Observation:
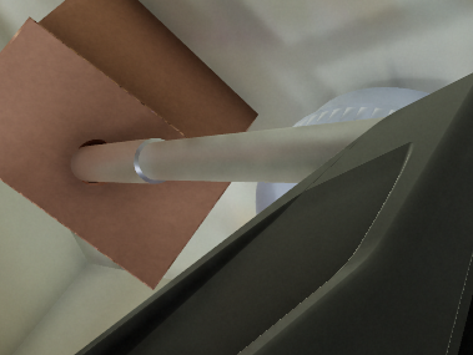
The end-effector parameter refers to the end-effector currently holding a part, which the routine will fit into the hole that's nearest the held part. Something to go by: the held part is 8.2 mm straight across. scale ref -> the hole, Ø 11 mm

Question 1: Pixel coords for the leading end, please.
(87, 163)
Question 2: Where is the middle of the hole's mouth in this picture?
(96, 162)
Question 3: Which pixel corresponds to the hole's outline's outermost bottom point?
(96, 186)
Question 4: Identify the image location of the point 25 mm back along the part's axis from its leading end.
(117, 162)
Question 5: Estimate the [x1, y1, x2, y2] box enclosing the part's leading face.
[70, 146, 104, 181]
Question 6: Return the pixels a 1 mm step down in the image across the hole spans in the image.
4.2
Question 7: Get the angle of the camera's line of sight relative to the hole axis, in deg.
5 degrees
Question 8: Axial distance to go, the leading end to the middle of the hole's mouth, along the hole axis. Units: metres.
Hard to tell from nearly end-on: about 0.0000 to 0.0120 m. A side view would help.
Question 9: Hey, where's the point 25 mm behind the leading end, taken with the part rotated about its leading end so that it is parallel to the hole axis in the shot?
(94, 169)
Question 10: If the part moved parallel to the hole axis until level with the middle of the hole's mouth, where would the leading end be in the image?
(87, 163)
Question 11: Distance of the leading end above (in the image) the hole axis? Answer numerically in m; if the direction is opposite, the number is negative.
-0.0002
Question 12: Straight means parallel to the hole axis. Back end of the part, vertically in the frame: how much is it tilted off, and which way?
3°, up
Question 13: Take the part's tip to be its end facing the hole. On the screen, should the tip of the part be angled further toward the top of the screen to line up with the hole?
Yes
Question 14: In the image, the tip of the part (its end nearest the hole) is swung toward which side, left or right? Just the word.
left
